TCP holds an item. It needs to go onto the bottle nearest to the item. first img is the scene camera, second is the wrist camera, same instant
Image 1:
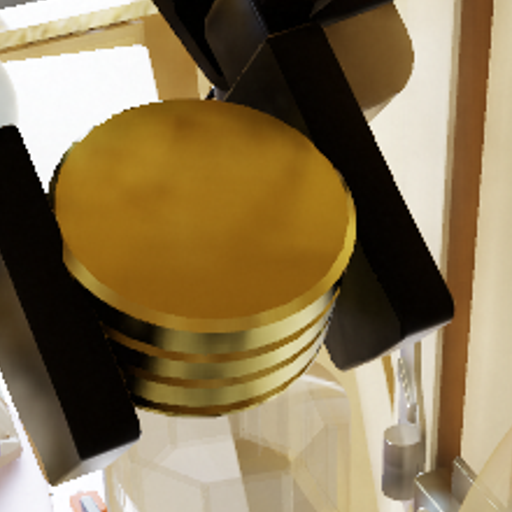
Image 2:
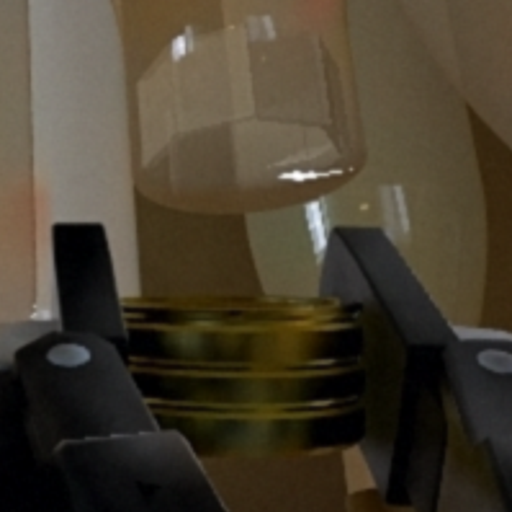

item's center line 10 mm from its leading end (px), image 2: (230, 376)
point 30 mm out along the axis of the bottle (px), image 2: (271, 381)
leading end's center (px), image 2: (229, 300)
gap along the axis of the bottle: 19 mm
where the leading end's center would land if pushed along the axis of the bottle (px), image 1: (194, 423)
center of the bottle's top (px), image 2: (248, 169)
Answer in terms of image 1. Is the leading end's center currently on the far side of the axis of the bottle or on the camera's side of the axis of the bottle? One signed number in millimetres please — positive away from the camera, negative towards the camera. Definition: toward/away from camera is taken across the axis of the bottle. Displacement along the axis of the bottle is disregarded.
-2
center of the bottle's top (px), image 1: (223, 411)
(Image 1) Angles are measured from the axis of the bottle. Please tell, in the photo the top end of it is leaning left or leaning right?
right
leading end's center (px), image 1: (185, 299)
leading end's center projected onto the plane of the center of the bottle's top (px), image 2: (216, 170)
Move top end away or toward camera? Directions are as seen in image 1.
away
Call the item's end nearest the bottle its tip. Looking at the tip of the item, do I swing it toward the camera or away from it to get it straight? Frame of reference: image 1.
Toward
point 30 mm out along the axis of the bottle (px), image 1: (211, 208)
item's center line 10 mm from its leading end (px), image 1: (193, 246)
